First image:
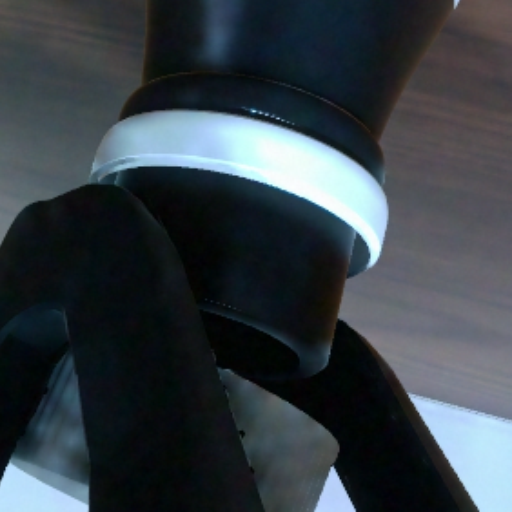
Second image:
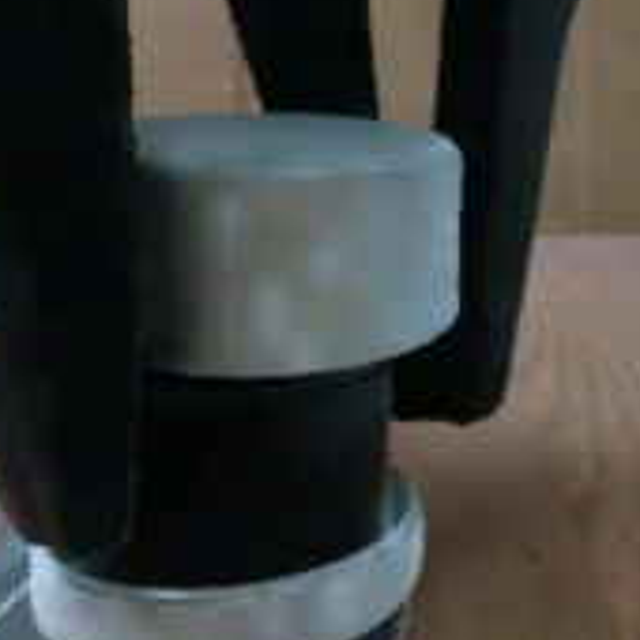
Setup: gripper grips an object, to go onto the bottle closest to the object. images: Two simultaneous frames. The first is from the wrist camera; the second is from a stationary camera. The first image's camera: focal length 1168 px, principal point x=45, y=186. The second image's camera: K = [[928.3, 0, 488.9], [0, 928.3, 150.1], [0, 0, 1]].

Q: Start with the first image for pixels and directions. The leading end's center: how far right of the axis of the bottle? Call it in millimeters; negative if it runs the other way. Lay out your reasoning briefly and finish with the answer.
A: Leading end at x=190, y=387, bottle at x=199, y=338
Gap along the axis ≈ 4.4 mm
Pushed straight on, it lands at x=201, y=346
Its miss has a component of 3.7 px right
Scale that way ≈ 10.18 px/mm
Offset = 3.7 / 10.18 = 0.4 mm
Final answer: 0.4
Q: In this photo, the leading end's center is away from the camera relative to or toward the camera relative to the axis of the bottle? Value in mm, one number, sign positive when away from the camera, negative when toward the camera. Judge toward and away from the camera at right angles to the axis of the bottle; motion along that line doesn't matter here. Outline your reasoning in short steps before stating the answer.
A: The first image: leading end at x=190, y=387, bottle at x=199, y=338
The second image: leading end at x=270, y=302, bottle at x=236, y=357
Let g be the gap along the axis, d the offset away from the first image's camera, and s the offset to the right in the first image
s ≈ 0.4 mm
In the first image it looks 5.0 mm out along the axis: 0.97 g + 0.26 d = 5.0
In the second image it looks 2.7 mm across the axis (right is positive): 0.98 d + 0.22 s = 2.7
Solving: g = 4.4 mm, d = 2.7 mm
Final answer: 2.7
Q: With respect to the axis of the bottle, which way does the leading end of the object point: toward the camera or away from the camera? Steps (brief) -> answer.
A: If it were straight, the object would be seen about 77° from end-on
It's seen about 80° from end-on
Its rear end leans 80 - 77 = 3° away from the camera, so its leading end points toward the camera
Final answer: toward
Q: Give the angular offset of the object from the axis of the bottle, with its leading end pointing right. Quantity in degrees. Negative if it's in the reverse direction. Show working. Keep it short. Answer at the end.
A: Leading end at x=190, y=387
10 mm back along its center line: x=151, y=482
If it were straight, that would be at x=164, y=486
The difference has a component of 14.1 px left
At about 10.49 px/mm, that's 14.1 / 10.49 = 1.3 mm
Its rear end leans asin(1.3 / 10) = 7° that way, so its leading end points right
Final answer: 7
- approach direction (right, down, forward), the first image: [0.29, -0.89, 0.34]
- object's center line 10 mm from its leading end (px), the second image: x=271, y=182
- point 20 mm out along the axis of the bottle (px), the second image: x=235, y=111
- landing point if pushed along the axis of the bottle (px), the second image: x=270, y=356
